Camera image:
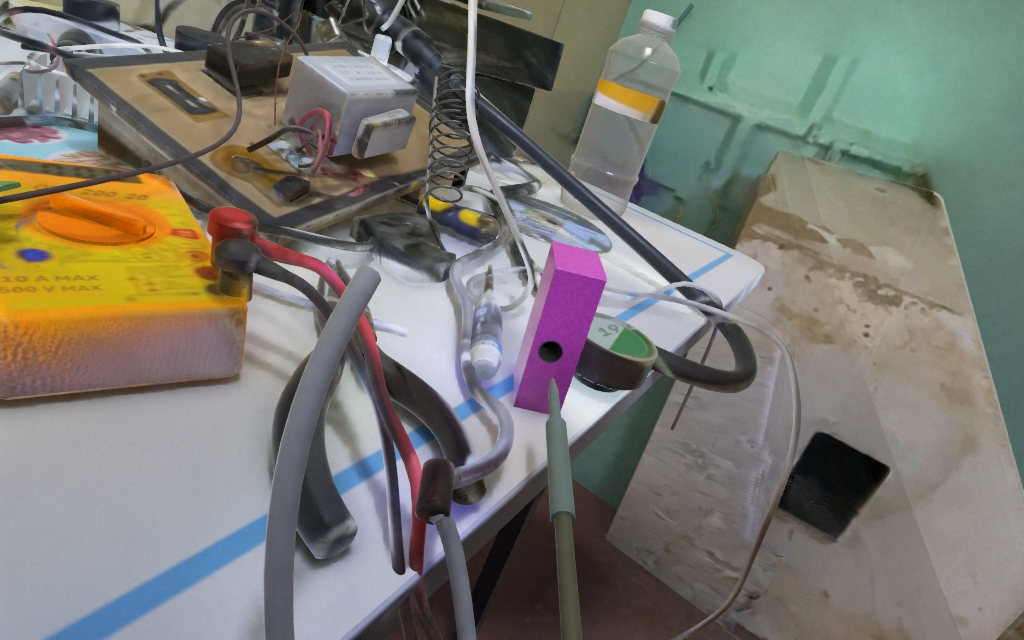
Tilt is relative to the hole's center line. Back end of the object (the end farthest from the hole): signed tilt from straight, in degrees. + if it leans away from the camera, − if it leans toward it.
4°
